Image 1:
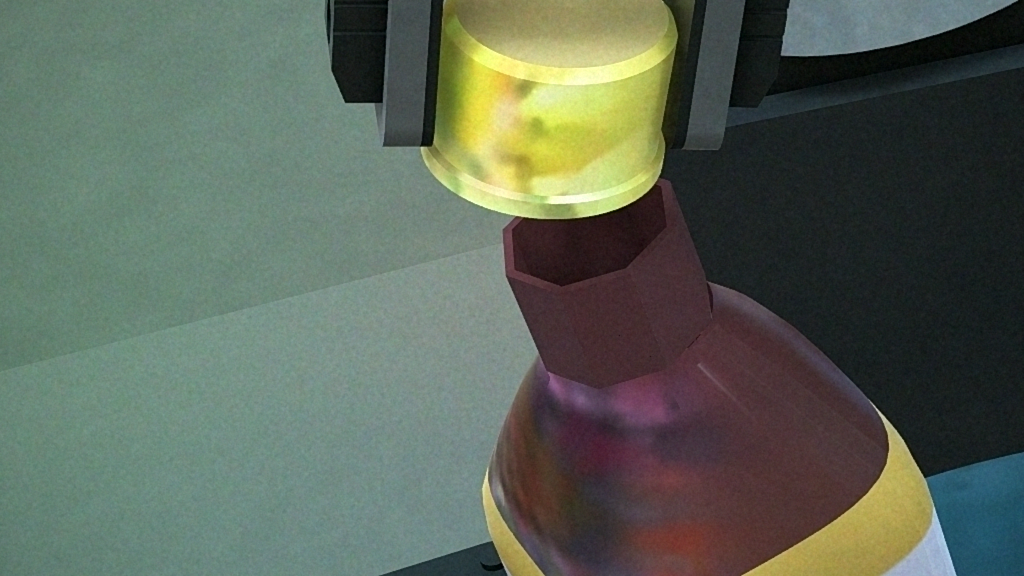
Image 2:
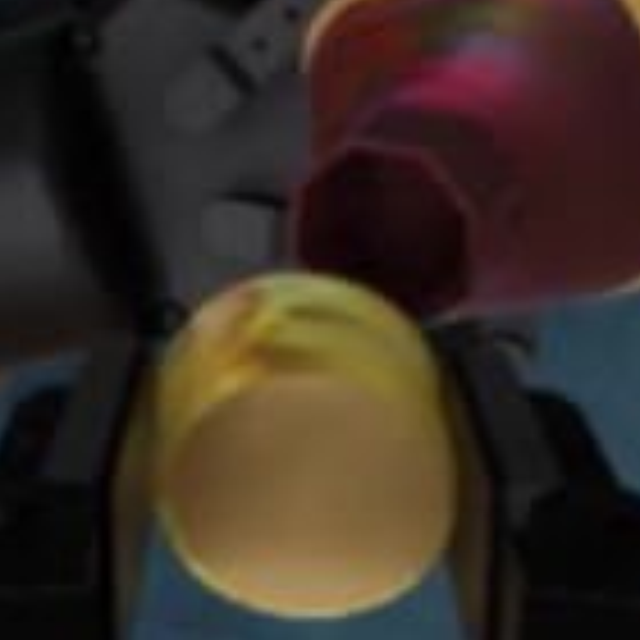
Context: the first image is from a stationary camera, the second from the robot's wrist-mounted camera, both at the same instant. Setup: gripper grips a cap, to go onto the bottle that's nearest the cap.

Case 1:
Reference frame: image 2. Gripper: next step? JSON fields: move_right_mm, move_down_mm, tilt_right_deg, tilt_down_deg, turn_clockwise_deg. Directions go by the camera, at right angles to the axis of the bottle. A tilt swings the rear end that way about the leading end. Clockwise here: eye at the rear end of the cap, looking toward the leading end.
{"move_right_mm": 1.0, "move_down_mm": -12.9, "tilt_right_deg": -23, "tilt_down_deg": 1, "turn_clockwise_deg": 0}
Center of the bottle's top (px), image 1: [587, 227]
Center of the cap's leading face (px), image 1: [541, 153]
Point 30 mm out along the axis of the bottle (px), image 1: [524, 67]
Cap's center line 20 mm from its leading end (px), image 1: [556, 29]
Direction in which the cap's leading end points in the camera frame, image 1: [-0.09, 0.80, 0.59]
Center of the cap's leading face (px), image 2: [299, 401]
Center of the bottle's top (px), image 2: [379, 236]
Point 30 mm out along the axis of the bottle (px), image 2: [289, 318]
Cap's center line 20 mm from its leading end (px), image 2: [302, 484]
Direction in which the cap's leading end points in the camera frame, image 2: [0.00, -0.28, 0.96]
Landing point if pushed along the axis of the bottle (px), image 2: [369, 327]
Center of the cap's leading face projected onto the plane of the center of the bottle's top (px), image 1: [593, 283]
